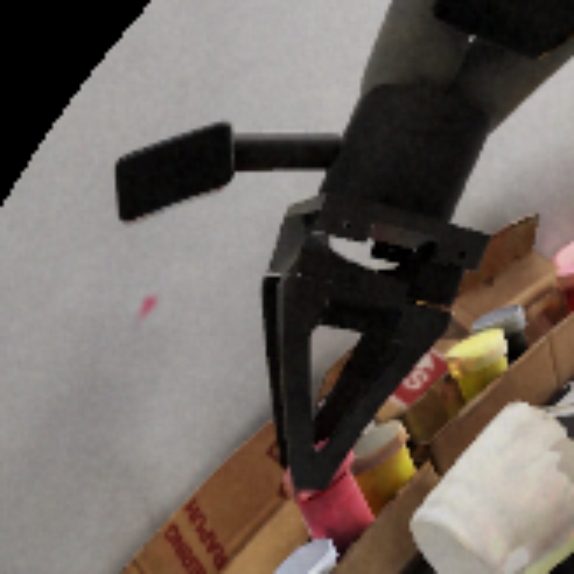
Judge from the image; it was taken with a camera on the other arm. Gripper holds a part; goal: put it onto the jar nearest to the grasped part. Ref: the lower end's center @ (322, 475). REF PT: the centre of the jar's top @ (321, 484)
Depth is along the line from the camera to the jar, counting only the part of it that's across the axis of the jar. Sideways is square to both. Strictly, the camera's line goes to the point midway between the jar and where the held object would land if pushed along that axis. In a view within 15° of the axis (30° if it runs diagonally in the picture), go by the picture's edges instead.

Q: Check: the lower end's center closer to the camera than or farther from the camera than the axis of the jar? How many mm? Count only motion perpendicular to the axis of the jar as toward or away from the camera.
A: Can't tell exactly from this view: probably between 7.0 mm closer and 14.0 mm farther. I'd look again from closer, or from another side.

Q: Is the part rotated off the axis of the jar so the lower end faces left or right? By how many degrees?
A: Right, 1°

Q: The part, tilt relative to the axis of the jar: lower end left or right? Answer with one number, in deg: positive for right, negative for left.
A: 1

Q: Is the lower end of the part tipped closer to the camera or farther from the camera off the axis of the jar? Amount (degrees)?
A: Farther, 1°

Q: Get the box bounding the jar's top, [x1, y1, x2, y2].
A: [295, 465, 348, 504]

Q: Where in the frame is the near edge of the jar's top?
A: (325, 492)

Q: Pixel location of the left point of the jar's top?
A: (295, 502)

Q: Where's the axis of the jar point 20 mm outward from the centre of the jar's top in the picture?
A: (301, 441)

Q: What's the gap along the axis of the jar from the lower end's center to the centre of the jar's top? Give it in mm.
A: 1.5 mm

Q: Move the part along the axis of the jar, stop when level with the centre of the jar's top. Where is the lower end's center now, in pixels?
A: (324, 478)
